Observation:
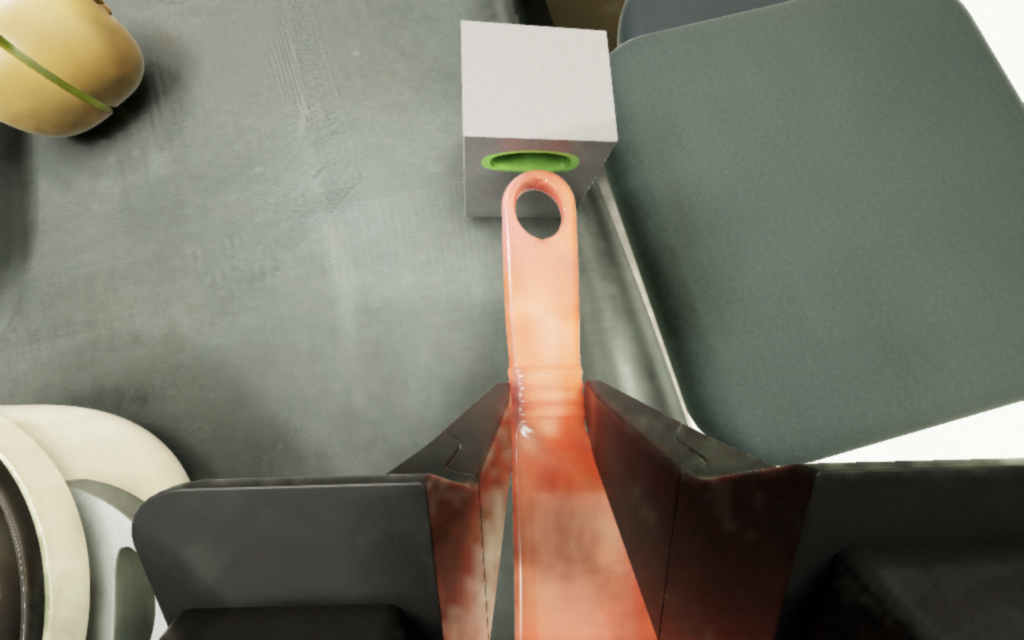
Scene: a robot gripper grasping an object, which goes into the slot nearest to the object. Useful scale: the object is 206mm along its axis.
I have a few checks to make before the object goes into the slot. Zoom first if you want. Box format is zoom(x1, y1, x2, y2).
zoom(320, 70, 700, 450)
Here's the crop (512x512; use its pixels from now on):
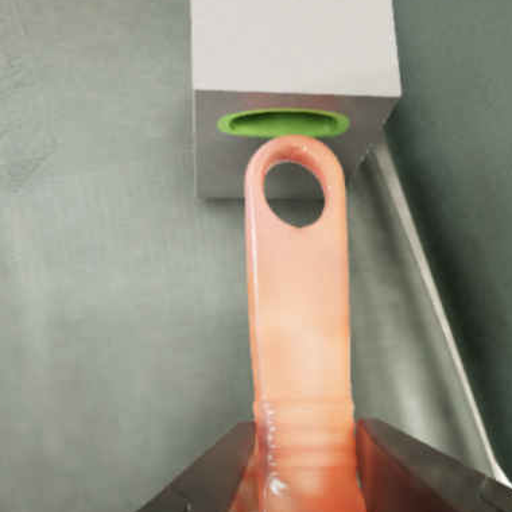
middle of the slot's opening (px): x=284, y=124
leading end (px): x=292, y=140
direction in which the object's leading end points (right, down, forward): [-0.05, -0.97, 0.22]
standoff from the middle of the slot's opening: 2.1 mm
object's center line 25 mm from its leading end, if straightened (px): x=298, y=236
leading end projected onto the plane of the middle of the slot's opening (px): x=292, y=132
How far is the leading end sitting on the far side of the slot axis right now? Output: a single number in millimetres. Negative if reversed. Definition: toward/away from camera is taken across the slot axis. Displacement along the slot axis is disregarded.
3.8
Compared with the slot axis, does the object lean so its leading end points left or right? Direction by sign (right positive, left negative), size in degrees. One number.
-1
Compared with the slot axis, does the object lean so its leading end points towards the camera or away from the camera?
away
